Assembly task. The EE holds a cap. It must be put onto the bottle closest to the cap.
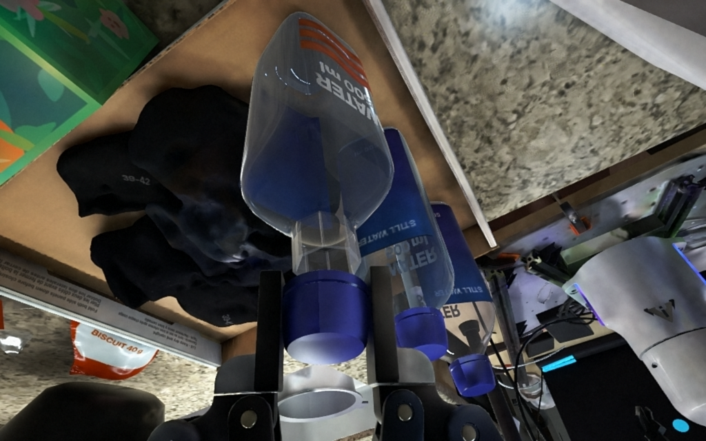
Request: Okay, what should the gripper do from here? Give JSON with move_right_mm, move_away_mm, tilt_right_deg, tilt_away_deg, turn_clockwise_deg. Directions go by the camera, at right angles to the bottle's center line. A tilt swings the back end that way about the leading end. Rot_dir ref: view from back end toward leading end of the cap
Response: {"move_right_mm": 1.9, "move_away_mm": -2.3, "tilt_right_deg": 5, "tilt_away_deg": -1, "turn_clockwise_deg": 0}
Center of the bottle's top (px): (327, 266)
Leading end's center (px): (325, 292)
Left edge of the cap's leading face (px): (281, 295)
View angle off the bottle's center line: 54°
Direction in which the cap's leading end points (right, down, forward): [-0.06, -0.74, 0.67]
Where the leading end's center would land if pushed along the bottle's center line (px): (323, 271)
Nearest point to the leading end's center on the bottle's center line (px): (330, 288)
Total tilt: 5°
